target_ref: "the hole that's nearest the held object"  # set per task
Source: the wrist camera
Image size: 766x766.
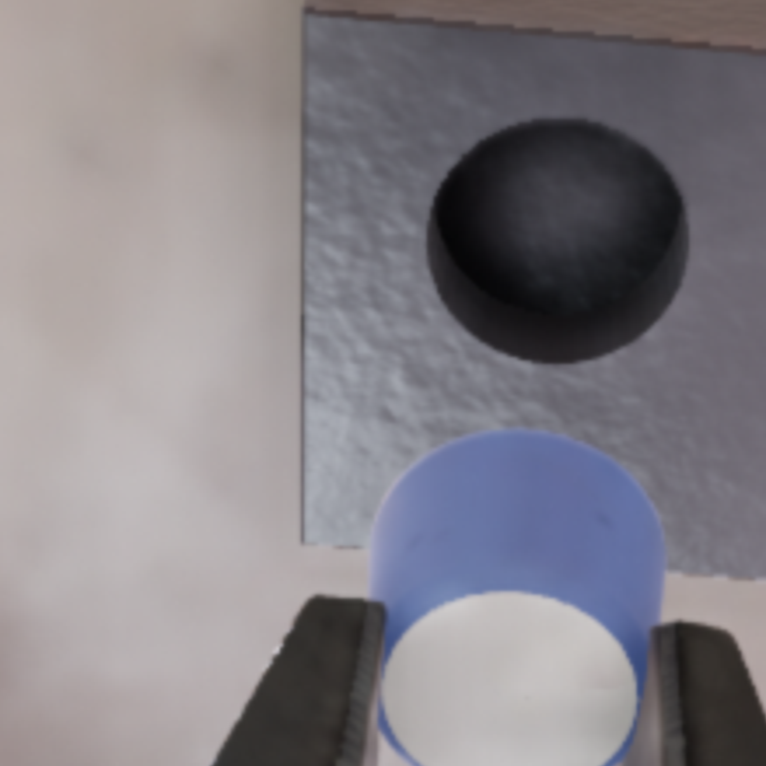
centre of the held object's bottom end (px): (517,557)
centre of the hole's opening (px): (557,247)
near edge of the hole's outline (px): (560,117)
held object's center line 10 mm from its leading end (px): (512,644)
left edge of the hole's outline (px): (425,245)
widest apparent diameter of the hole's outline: 263 px
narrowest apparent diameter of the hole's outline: 245 px
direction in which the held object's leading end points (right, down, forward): [0.04, -0.56, 0.83]
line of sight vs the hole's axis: 24.2 degrees
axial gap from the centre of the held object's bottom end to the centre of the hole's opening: 32.2 mm
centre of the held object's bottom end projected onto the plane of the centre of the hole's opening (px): (525,333)
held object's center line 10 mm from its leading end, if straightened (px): (514,650)
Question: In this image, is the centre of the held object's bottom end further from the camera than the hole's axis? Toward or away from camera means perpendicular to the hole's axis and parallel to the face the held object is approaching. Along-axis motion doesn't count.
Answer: yes
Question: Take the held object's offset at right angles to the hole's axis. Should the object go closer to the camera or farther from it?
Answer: Closer
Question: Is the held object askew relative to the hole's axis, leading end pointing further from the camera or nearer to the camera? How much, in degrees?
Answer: 2.8 degrees further
